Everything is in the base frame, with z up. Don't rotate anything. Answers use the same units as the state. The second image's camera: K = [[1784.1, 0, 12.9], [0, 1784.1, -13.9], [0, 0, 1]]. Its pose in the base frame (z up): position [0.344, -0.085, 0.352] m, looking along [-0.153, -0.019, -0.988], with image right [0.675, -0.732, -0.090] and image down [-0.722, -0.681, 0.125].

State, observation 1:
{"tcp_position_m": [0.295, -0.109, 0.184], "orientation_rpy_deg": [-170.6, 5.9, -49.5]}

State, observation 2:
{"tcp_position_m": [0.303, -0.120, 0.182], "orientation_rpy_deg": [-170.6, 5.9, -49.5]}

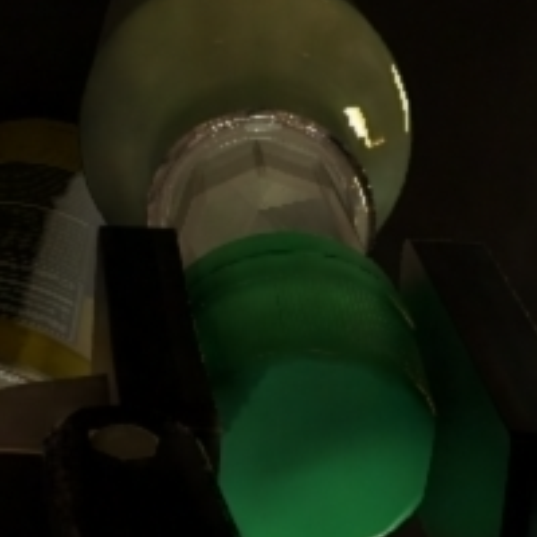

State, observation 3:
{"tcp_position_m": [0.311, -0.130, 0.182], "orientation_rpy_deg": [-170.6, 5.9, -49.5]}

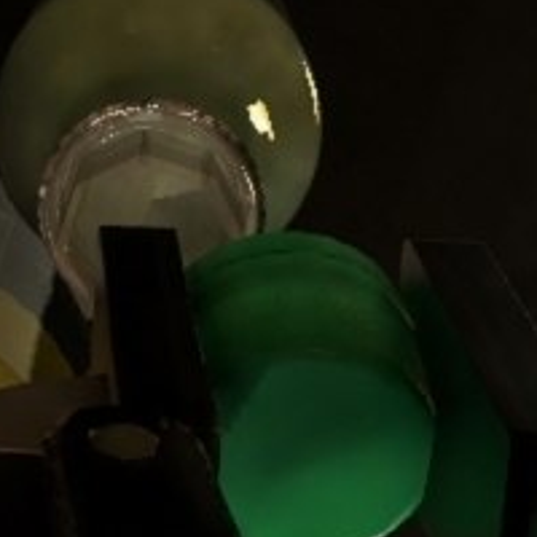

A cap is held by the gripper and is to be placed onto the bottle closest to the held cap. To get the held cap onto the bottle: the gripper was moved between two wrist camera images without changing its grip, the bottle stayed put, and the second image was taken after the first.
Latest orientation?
[-170.6, 5.9, -49.5]
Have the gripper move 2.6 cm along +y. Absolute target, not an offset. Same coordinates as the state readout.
[0.311, -0.104, 0.182]
